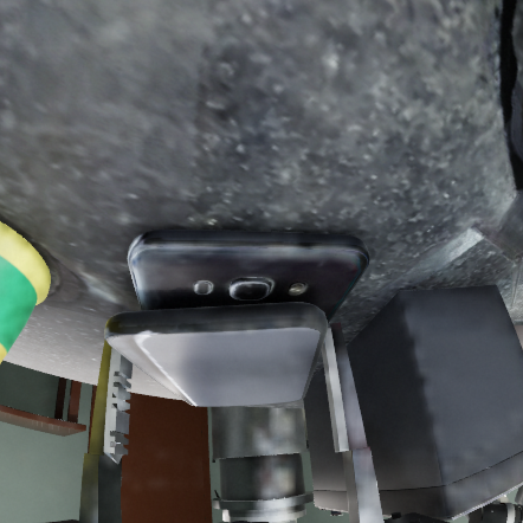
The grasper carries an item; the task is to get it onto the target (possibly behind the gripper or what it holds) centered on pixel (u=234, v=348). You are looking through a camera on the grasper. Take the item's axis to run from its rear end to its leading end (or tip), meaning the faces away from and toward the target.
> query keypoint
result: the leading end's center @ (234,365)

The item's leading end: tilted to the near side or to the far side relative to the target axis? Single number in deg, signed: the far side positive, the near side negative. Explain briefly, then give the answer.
If it were straight, the item would be seen about 73° from end-on
It's seen about 75° from end-on
Its rear end leans 75 - 73 = 2° to the far side, so its leading end points to the near side
Final answer: -2
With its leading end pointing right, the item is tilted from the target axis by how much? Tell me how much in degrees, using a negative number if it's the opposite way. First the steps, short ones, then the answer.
Leading end at (234,365)
10 mm back along its center line: (234,385)
If it were straight, that would be at (235,385)
The difference has a component of 0.3 px left
At about 2.16 px/mm, that's 0.3 / 2.16 = 0.1 mm
Its rear end leans asin(0.1 / 10) = 1° that way, so its leading end points right
Final answer: +1
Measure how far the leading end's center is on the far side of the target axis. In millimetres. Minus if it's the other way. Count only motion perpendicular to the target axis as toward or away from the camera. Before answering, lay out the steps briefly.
Leading end at (234,365), target at (234,348)
Gap along the axis ≈ 4.0 mm
Pushed straight on, it lands at (233,357)
Its miss has a component of 8.7 px to the far side
Scale that way ≈ 0.69 px/mm
Offset = 8.7 / 0.69 = 12.6 mm
Final answer: +12.6
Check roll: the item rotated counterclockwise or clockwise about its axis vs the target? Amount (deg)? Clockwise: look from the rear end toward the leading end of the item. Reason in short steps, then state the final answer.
Across its leading end, its midline runs from (162,367) to (308,359)
Matched to the target, that would run from (159,363) to (306,363)
So it's rolled about 12° counterclockwise
Final answer: 12 deg counterclockwise
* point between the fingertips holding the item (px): (220,341)
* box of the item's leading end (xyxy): [99, 293, 324, 394]
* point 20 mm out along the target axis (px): (237,391)
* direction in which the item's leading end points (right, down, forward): [-0.05, -0.77, 0.64]
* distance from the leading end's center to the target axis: 12.6 mm
